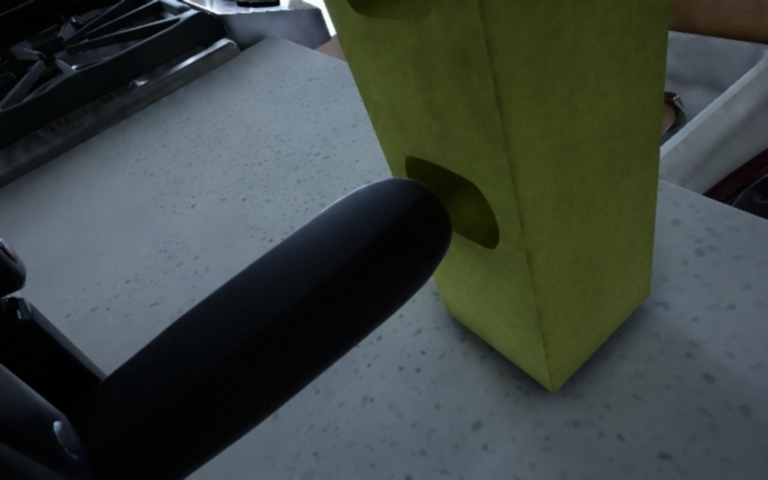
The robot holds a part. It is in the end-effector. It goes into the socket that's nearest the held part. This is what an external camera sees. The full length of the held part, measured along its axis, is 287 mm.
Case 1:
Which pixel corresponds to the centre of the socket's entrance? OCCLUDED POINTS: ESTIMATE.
(448, 201)
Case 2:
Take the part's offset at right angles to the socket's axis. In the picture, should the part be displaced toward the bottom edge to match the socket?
Yes
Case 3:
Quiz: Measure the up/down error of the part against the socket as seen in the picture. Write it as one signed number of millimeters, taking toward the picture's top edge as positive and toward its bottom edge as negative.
+3 mm
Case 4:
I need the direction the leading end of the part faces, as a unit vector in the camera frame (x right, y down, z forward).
[0.76, -0.60, 0.24]
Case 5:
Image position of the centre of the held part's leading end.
(436, 197)
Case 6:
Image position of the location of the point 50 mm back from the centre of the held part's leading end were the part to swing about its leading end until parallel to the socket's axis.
(261, 332)
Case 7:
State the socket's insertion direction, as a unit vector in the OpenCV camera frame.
[0.76, -0.59, 0.26]
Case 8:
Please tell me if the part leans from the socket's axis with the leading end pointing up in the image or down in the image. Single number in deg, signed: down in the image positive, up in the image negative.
0
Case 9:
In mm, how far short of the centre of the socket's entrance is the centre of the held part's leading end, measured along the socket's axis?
2 mm
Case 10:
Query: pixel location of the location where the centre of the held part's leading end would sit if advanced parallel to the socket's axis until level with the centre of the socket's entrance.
(442, 193)
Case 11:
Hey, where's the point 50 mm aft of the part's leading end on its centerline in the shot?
(262, 334)
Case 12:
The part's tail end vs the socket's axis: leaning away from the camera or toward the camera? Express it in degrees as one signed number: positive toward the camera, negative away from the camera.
-1
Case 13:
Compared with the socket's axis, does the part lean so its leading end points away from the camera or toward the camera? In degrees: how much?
toward, 1°
